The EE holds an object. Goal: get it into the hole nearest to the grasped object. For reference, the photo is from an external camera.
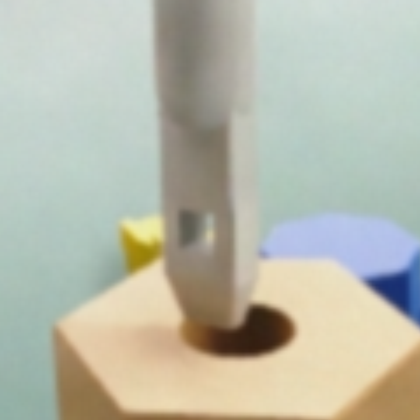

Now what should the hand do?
Tilt the object's upper end 8.4° toward the camera, pivoting on its leading end. Shift the object 2.4 mm right and 1.2 mm away from the camera. Then guide it straight in.
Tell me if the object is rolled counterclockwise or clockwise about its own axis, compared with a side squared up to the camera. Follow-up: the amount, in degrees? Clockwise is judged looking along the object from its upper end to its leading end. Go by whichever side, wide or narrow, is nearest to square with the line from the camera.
35.5° clockwise
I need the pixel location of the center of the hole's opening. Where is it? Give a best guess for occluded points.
(237, 329)
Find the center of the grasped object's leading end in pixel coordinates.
(212, 322)
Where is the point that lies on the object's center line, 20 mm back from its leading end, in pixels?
(207, 123)
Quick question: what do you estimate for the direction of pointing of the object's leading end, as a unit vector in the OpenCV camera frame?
[0.04, 0.99, 0.14]
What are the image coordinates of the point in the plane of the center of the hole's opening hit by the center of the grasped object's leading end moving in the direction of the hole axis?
(213, 335)
